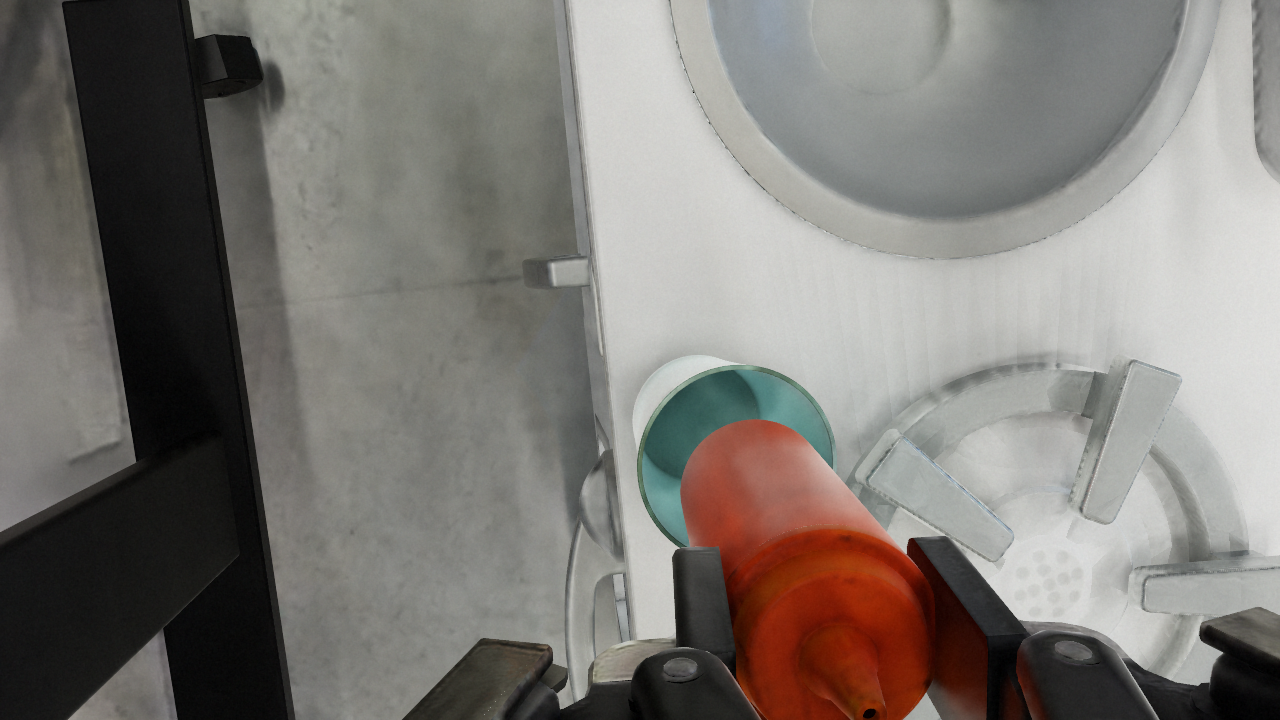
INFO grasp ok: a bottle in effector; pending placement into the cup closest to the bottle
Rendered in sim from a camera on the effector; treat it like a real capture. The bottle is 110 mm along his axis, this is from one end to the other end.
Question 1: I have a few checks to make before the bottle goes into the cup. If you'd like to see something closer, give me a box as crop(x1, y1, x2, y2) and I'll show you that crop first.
crop(450, 140, 1030, 720)
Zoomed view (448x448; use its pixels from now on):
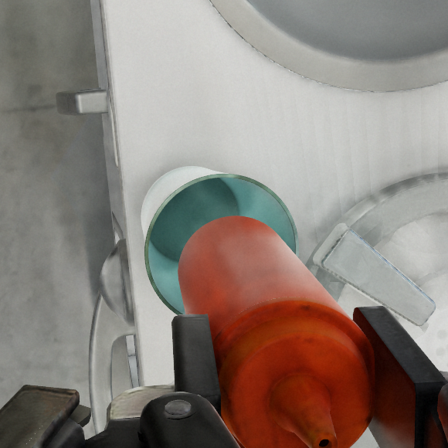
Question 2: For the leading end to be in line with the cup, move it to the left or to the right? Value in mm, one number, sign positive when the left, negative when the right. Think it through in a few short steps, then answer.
Leading end at [234, 270], cup at [222, 251]
Gap along the axis ≈ 1.2 mm
Pushed straight in, it lands at [233, 269]
Its miss has a component of 10.9 px to the right
Scale that way ≈ 3.27 px/mm
Offset = 10.9 / 3.27 = 3.3 mm
So: 3.3
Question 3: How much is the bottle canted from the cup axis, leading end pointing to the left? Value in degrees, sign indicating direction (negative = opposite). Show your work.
Leading end at [234, 270]
50 mm back along its center line: [262, 327]
If it were straight, that would be at [275, 319]
The difference has a component of 12.5 px to the left
At about 4.13 px/mm, that's 12.5 / 4.13 = 3.0 mm
Its tail end leans asin(3.0 / 50) = 3° that way, so its leading end points to the right
So: -3
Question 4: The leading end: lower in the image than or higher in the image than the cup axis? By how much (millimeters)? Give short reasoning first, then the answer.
Leading end at [234, 270], cup at [222, 251]
Gap along the axis ≈ 1.2 mm
Pushed straight in, it lands at [233, 269]
Its miss has a component of 18.1 px toward the bottom of the picture
Scale that way ≈ 3.25 px/mm
Offset = 18.1 / 3.25 = 5.6 mm
So: 5.6 mm lower
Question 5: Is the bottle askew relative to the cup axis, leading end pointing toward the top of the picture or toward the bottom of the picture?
Up
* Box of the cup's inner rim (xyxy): [148, 177, 295, 323]
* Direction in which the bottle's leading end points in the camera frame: [-0.03, -0.15, 0.99]
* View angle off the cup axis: 16°
